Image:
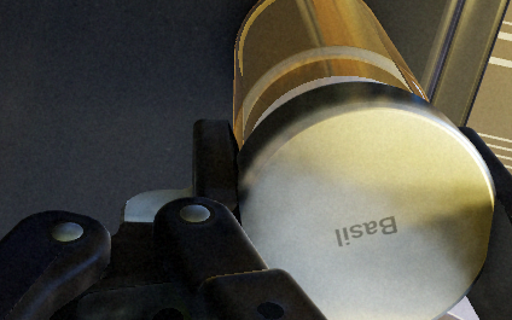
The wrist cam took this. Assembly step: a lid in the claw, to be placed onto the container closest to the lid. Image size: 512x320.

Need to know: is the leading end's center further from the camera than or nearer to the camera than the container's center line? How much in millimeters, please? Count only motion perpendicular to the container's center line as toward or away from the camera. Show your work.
Leading end at [349, 197], container at [334, 146]
Gap along the axis ≈ 28.3 mm
Pushed straight on, it lands at [332, 138]
Its miss has a component of 8.3 px nearer to the camera
Scale that way ≈ 4.33 px/mm
Offset = 8.3 / 4.33 = 1.9 mm
Answer: nearer, 1.9 mm
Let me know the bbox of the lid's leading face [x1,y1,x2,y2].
[227, 80, 472, 305]
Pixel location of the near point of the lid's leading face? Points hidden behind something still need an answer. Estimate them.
[317, 85]
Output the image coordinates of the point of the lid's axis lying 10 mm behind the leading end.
[361, 222]
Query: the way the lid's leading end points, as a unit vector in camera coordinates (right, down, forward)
[0.00, -0.29, 0.96]
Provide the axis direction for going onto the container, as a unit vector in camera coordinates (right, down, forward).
[0.08, -0.32, 0.94]
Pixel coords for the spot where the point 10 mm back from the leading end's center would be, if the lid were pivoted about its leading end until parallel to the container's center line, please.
[356, 223]
